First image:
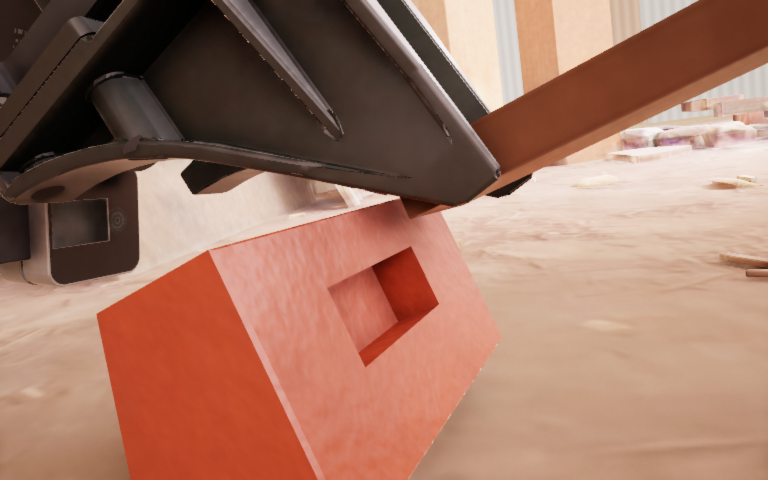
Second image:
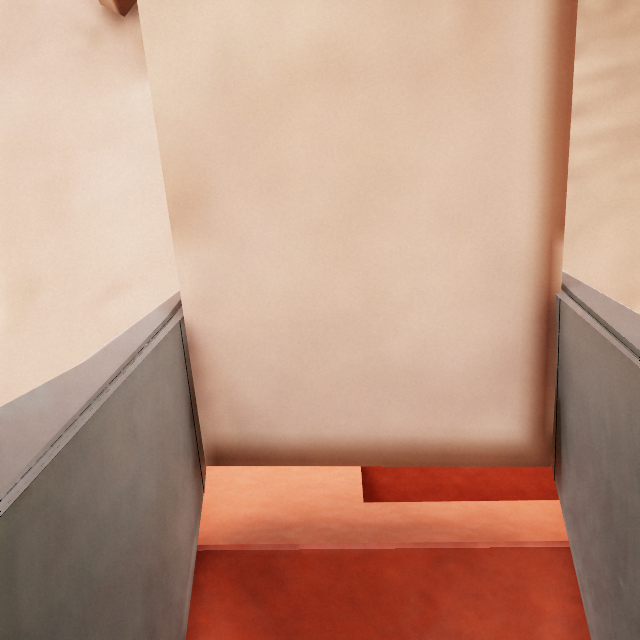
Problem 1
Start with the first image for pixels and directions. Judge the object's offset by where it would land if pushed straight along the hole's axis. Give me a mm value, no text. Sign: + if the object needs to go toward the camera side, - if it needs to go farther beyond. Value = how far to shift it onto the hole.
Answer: 23
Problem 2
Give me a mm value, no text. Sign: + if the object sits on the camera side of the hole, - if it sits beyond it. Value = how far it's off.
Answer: -23
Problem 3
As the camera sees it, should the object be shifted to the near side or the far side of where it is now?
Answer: the near side
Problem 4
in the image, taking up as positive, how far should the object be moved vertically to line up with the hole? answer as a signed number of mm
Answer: -20 mm
